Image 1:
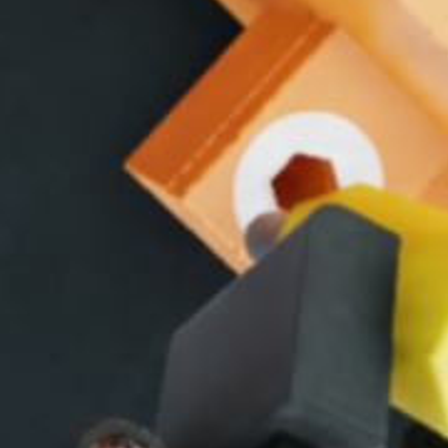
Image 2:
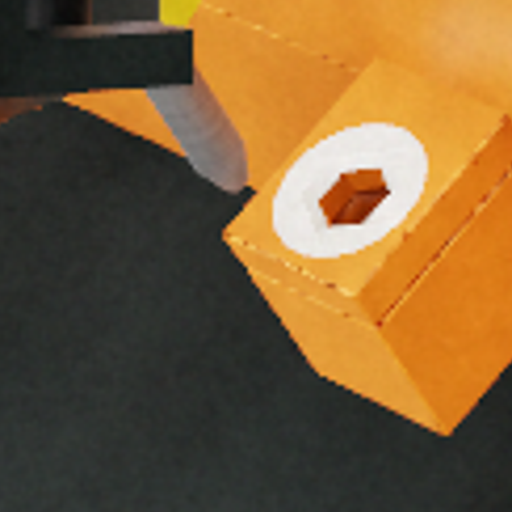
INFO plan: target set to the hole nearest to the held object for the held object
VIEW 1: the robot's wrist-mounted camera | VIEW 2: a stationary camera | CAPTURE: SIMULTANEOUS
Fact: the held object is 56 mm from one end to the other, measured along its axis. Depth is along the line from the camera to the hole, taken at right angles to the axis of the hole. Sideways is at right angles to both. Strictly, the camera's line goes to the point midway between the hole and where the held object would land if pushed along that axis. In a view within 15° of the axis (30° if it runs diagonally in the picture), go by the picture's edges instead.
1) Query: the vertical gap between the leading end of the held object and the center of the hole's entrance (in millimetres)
7 mm
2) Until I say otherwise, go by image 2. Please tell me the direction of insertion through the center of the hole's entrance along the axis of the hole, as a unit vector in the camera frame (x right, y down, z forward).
[0.36, 0.64, 0.68]
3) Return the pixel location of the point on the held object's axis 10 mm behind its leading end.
(190, 109)
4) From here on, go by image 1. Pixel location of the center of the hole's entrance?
(309, 190)
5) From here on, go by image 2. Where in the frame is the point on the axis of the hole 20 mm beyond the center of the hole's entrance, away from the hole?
(254, 47)
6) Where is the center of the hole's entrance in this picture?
(349, 190)
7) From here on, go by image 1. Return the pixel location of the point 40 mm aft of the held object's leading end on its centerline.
(436, 316)
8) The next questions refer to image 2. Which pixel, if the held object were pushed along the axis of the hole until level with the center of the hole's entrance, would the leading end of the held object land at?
(271, 233)
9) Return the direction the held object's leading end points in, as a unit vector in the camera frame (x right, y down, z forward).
[0.35, 0.66, 0.66]
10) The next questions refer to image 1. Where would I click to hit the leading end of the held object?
(256, 232)
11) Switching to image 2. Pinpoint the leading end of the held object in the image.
(238, 184)
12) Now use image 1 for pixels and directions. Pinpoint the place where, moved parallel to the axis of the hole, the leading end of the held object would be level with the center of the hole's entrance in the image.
(232, 218)
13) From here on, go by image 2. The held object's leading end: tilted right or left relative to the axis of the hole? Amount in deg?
left, 1°
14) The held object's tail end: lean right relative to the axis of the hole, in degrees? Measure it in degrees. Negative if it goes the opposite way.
1
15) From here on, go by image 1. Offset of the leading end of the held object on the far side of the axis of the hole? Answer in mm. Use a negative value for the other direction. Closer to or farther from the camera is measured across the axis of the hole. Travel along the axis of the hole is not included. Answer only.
-6
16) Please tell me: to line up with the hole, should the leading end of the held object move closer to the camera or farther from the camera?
farther
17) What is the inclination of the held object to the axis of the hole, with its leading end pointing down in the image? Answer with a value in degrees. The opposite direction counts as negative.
2
